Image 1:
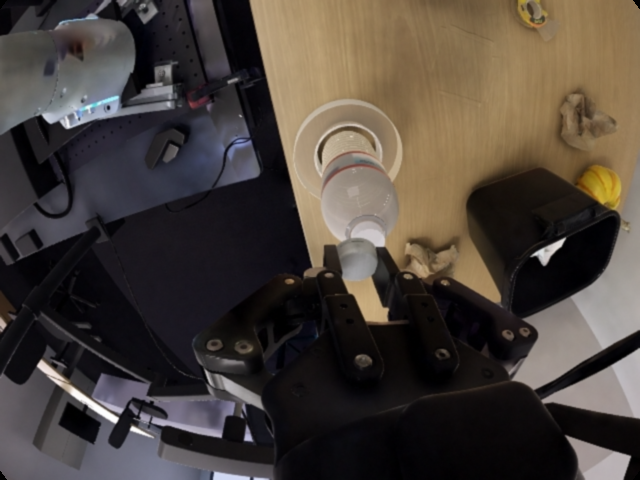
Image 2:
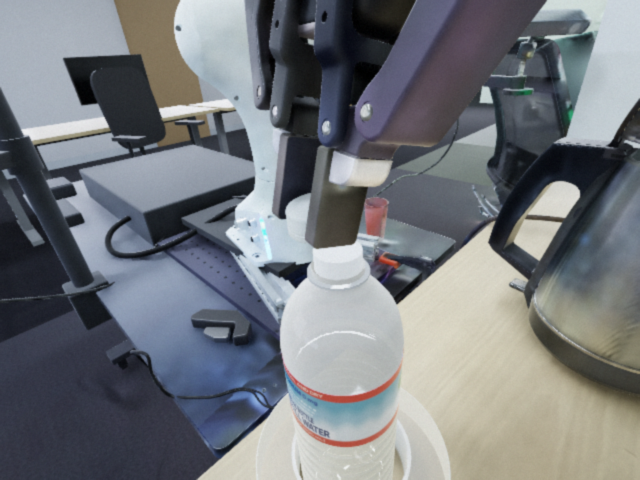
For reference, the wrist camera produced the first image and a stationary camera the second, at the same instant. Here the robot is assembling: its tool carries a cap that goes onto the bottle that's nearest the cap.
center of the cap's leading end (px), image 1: [354, 254]
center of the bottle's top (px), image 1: [368, 243]
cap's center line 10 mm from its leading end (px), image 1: [356, 265]
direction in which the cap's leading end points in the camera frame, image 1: [-0.01, -0.66, 0.75]
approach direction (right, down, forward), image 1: [0.02, -0.58, 0.81]
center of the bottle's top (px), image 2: [337, 249]
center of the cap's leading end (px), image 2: [319, 226]
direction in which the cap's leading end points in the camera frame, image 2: [0.13, 0.83, 0.54]
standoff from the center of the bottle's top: 8.3 mm
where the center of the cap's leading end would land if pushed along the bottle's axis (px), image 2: [320, 242]
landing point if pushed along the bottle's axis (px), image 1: [353, 246]

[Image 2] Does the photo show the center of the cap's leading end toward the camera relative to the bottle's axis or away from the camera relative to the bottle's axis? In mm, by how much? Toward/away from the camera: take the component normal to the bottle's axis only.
away, 6.4 mm

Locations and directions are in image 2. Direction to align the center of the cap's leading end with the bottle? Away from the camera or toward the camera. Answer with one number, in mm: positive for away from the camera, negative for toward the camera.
-6.4

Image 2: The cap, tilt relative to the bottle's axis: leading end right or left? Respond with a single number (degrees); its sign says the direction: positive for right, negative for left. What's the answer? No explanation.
4

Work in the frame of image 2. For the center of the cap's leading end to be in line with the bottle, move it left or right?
right

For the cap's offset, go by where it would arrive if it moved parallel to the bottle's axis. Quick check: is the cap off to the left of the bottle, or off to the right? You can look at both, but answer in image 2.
It's off to the left.

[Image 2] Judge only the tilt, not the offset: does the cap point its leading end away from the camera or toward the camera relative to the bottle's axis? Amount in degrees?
away, 4°

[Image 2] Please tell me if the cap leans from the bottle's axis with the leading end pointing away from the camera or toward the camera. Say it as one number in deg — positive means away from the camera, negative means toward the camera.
4
